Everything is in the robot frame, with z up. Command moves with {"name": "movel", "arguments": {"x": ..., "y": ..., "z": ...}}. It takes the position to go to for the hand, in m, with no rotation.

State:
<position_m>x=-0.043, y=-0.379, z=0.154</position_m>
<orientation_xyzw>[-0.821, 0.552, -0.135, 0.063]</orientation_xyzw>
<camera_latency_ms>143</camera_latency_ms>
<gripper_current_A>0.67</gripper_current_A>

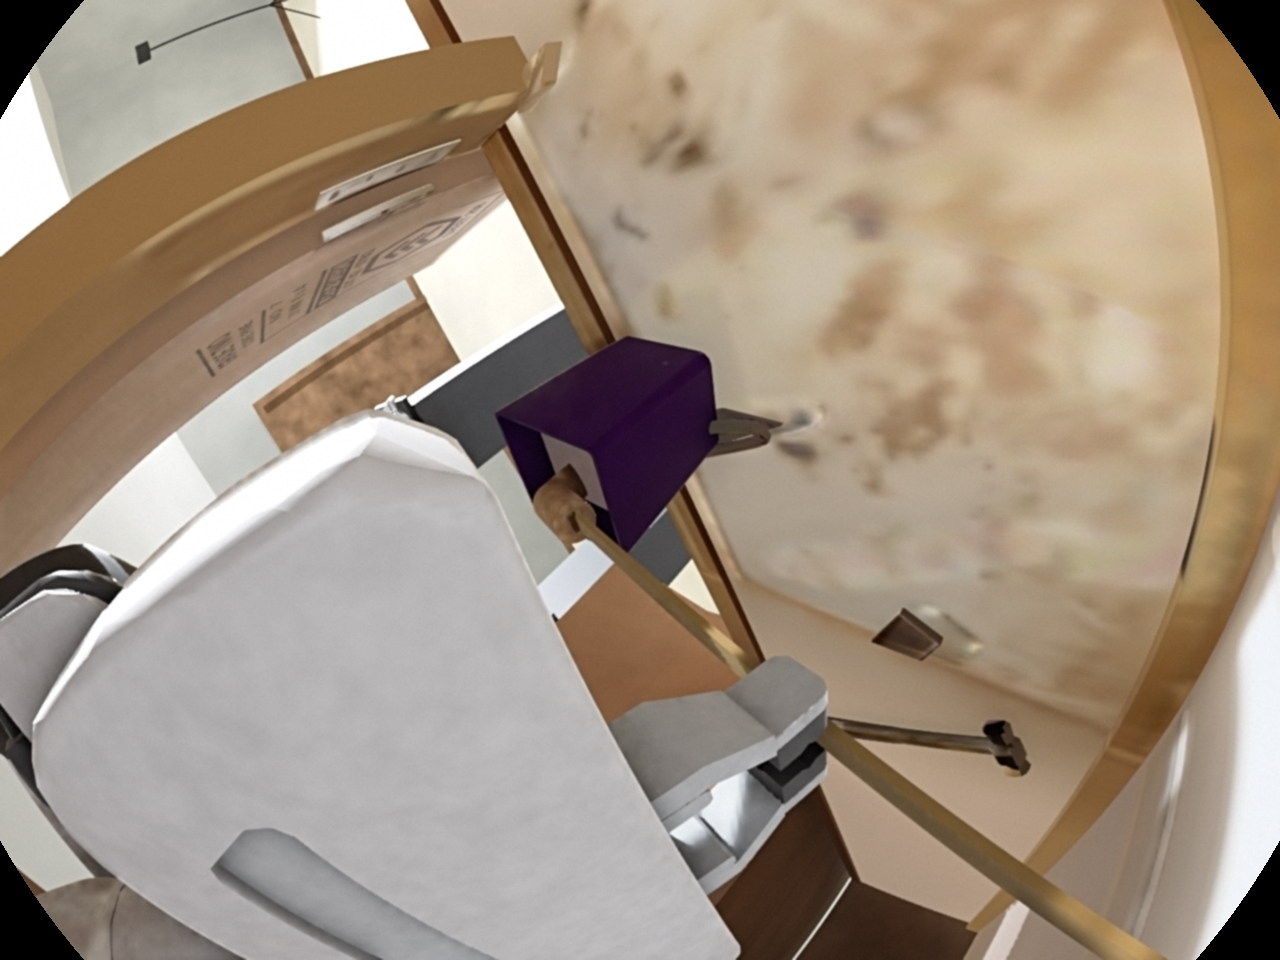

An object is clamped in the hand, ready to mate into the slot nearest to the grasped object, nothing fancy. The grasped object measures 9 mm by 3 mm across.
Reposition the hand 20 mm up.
{"name": "movel", "arguments": {"x": -0.043, "y": -0.379, "z": 0.174}}
